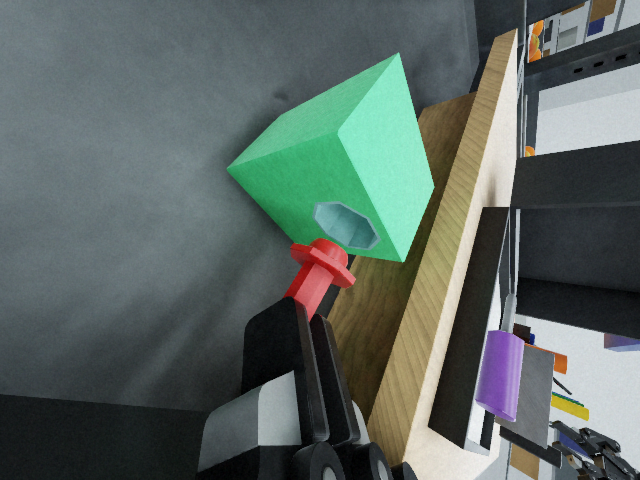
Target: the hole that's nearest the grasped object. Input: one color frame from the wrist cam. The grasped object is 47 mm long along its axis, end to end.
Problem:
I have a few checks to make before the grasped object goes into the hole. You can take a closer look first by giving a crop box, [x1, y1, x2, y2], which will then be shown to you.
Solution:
[240, 180, 400, 340]
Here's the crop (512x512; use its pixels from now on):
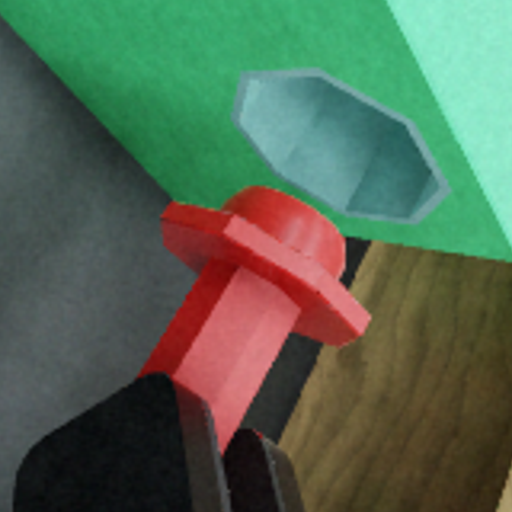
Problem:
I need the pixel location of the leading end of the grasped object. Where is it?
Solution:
[293, 219]
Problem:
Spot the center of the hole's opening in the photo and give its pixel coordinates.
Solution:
[333, 152]
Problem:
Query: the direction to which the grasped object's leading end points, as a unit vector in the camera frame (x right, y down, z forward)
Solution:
[0.49, -0.80, 0.34]
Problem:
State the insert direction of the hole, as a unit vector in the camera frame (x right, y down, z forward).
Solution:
[0.48, -0.78, 0.40]
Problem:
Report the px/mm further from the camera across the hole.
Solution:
3.5
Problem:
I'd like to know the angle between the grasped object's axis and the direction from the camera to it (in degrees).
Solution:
71 degrees
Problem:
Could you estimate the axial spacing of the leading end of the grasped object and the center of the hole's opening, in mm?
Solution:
13 mm
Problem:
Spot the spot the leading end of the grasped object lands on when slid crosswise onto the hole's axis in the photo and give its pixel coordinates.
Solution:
[289, 226]
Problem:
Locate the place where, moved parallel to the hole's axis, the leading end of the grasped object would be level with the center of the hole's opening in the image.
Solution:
[337, 143]
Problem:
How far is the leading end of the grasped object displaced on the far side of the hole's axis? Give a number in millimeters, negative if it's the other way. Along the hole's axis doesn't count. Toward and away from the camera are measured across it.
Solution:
-3
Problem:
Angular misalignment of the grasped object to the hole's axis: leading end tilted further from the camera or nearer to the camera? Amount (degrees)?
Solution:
Nearer, 4 degrees
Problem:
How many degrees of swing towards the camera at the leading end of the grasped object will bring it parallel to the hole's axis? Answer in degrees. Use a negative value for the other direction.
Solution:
-4
